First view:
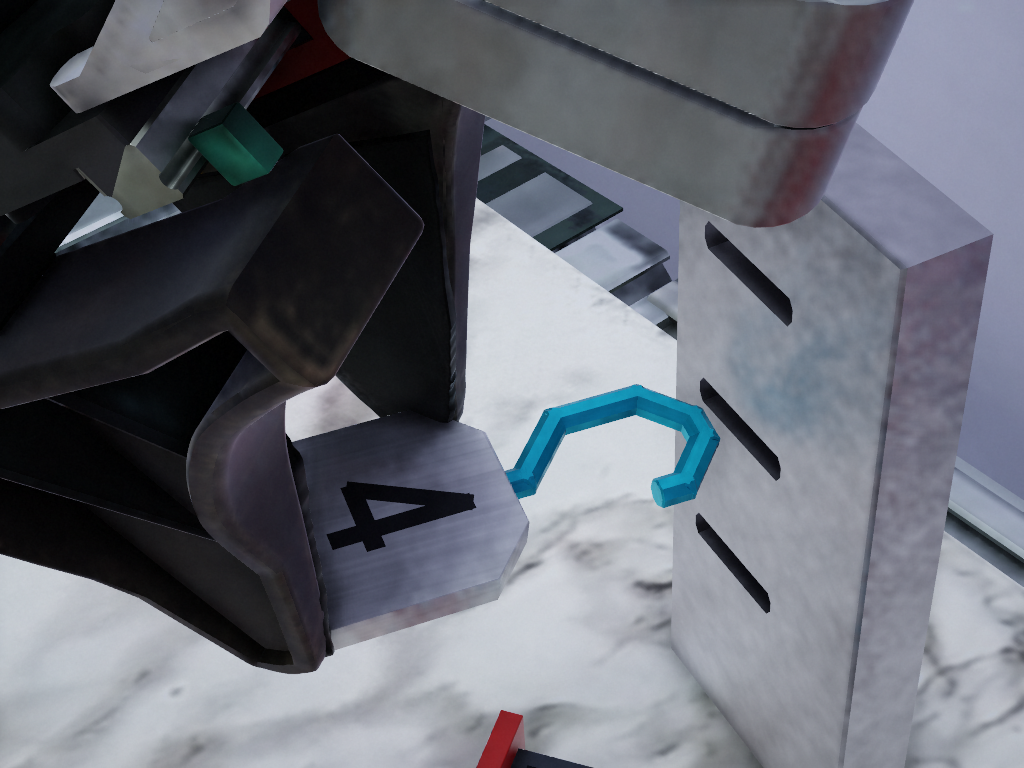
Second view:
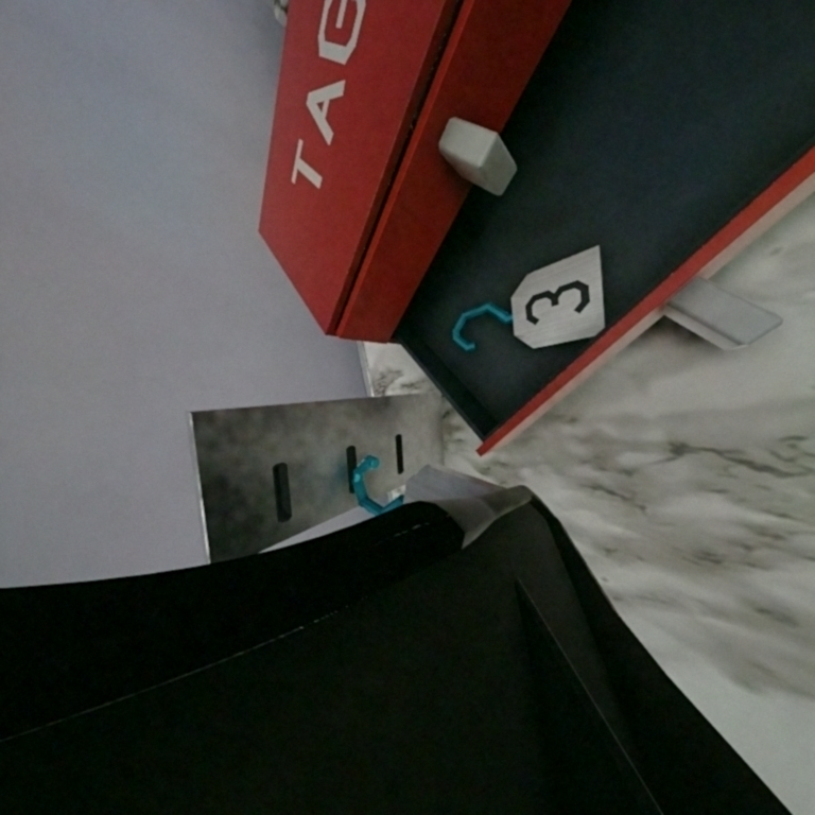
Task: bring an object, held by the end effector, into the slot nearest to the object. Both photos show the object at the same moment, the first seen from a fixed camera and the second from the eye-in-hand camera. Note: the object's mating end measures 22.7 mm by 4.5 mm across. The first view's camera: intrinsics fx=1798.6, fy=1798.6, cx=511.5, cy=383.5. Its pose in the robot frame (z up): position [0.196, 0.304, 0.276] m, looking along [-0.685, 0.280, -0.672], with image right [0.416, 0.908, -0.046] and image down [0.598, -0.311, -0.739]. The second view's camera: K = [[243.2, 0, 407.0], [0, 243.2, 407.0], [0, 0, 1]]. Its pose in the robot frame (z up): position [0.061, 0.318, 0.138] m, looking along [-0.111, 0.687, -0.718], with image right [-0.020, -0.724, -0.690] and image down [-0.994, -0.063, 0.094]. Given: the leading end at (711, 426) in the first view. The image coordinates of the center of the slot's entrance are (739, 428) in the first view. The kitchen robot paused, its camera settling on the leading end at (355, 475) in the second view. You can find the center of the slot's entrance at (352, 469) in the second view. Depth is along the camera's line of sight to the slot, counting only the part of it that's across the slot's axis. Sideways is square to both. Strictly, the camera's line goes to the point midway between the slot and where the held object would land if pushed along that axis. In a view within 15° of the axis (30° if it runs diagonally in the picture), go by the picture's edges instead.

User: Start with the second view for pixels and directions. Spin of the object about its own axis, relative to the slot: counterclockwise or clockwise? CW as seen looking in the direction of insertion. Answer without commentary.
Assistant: Clockwise
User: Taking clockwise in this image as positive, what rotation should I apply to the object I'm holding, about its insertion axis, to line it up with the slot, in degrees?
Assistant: -11°
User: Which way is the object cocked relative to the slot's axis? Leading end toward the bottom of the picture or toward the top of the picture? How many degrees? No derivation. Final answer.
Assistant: 6° up
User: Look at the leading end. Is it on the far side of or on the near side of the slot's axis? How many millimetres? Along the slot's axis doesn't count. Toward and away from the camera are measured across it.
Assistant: 0.6 mm to the near side
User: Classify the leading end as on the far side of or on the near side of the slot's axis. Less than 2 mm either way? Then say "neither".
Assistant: neither
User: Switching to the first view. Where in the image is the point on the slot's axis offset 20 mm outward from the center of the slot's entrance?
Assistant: (631, 473)
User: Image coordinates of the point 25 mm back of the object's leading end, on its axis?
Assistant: (567, 468)
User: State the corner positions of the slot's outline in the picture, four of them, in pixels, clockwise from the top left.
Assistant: (700, 373), (781, 460), (779, 484), (699, 397)
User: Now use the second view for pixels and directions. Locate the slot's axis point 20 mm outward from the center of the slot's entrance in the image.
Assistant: (379, 478)
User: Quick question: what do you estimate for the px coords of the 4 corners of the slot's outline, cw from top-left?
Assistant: (345, 446), (355, 444), (358, 491), (349, 495)
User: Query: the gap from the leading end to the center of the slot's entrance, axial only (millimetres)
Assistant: 4.5
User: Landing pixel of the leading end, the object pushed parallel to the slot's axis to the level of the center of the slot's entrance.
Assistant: (350, 473)
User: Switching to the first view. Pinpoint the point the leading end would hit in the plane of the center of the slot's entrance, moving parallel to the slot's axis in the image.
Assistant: (735, 416)
